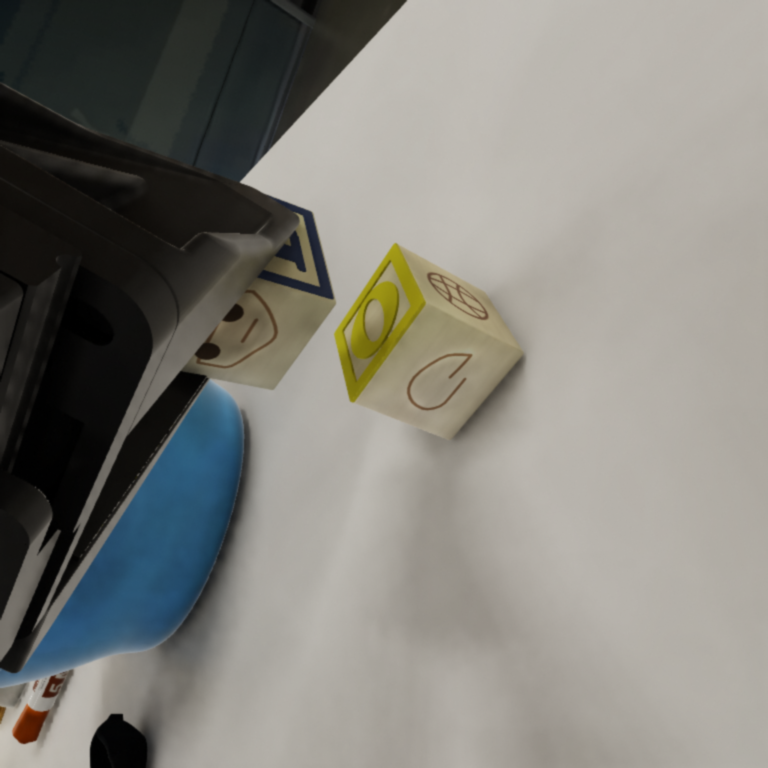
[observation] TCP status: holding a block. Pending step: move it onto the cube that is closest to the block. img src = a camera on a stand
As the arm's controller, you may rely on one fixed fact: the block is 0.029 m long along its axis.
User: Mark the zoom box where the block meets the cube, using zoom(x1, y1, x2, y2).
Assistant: zoom(140, 120, 500, 480)
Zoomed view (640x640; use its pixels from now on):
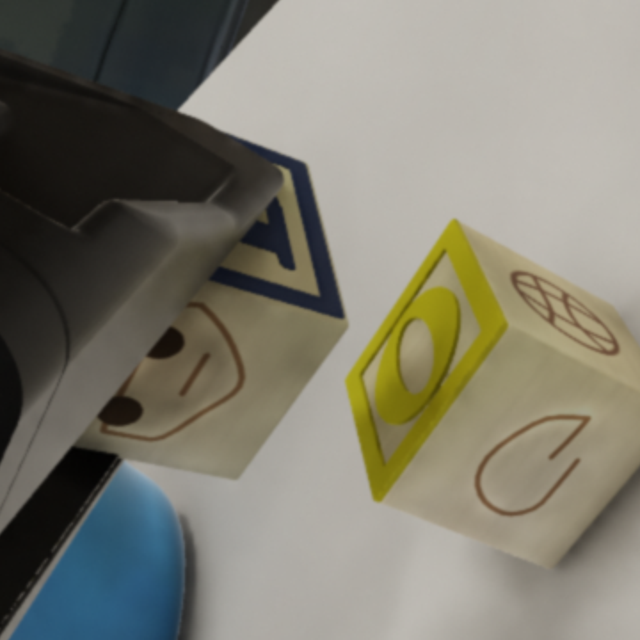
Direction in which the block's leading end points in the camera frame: [0.81, 0.18, 0.55]

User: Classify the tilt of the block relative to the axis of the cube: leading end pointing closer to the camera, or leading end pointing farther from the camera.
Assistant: Farther

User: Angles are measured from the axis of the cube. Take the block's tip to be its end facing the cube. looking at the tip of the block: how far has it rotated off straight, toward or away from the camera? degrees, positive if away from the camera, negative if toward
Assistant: +7°
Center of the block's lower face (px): [274, 322]
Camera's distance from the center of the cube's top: 15.0 cm
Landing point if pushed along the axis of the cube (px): [401, 380]
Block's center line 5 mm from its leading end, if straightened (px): [237, 306]

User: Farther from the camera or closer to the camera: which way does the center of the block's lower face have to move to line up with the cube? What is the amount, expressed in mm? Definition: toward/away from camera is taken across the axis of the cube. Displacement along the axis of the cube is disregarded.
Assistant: 0.3 mm closer
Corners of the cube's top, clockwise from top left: [453, 215], [504, 322], [372, 504], [343, 379]

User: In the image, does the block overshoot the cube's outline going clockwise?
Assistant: Yes.

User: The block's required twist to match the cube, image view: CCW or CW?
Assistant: CCW
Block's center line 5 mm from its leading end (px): [237, 312]
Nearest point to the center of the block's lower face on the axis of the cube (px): [287, 294]

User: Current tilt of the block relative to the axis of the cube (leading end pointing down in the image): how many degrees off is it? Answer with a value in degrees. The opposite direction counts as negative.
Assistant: -8

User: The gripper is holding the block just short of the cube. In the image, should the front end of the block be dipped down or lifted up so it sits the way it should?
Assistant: down
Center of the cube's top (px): [414, 354]

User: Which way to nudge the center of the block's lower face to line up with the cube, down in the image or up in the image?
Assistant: Up

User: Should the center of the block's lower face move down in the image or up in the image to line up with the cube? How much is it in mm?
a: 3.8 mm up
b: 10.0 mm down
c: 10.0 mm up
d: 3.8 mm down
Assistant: a
